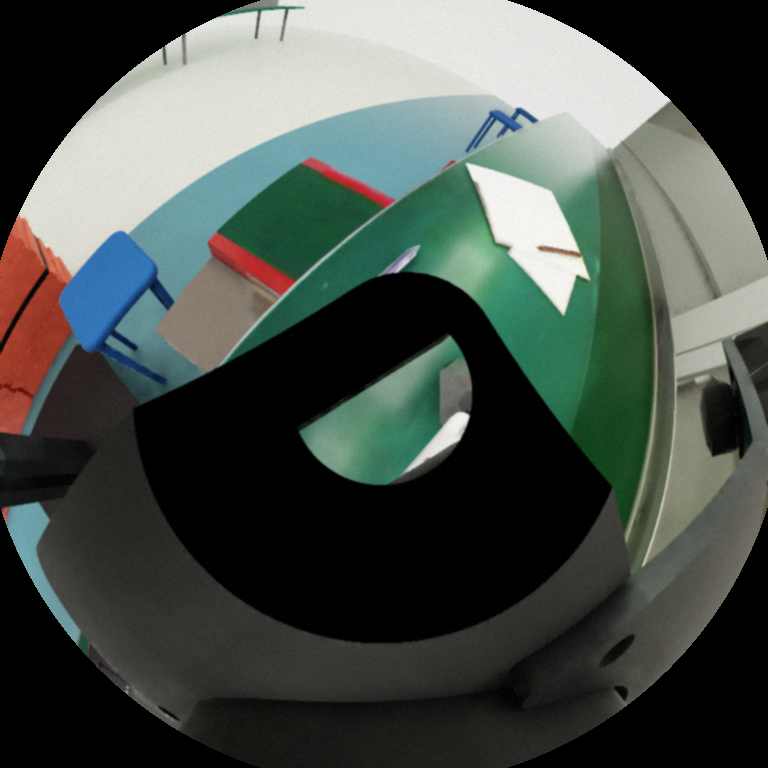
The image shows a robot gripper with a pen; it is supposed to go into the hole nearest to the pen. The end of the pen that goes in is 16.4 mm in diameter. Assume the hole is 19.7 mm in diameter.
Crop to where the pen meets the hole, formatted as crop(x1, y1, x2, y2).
crop(420, 350, 520, 450)
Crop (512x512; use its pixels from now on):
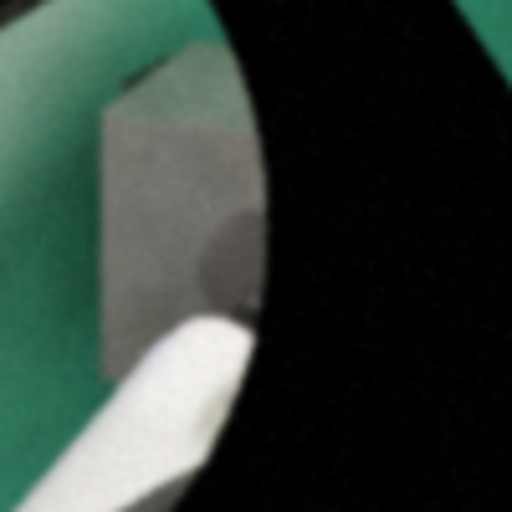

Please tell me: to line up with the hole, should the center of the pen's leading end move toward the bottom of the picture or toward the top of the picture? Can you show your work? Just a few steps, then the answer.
Leading end at (258, 309), hole at (264, 276)
Gap along the axis ≈ 1.4 mm
Pushed straight in, it lands at (261, 305)
Its miss has a component of 29.7 px toward the bottom of the picture
Scale that way ≈ 6.52 px/mm
Offset = 29.7 / 6.52 = 4.6 mm
Final answer: Up

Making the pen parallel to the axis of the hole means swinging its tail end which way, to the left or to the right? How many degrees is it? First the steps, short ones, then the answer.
Leading end at (258, 309)
50 mm back along its center line: (127, 494)
If it were straight, that would be at (128, 492)
The difference has a component of 1.0 px to the left
At about 8.75 px/mm, that's 1.0 / 8.75 = 0.1 mm
Its tail end leans asin(0.1 / 50) = 0° that way
Final answer: 0°

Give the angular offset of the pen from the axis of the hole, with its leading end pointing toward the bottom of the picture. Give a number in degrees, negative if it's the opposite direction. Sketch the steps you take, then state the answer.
Leading end at (258, 309)
50 mm back along its center line: (127, 494)
If it were straight, that would be at (128, 492)
The difference has a component of 2.3 px toward the bottom of the picture
At about 7.49 px/mm, that's 2.3 / 7.49 = 0.3 mm
Its tail end leans asin(0.3 / 50) = 0° that way
Final answer: 0

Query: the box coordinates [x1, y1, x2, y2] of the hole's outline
[197, 208, 333, 340]

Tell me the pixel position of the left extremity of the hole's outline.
(198, 259)
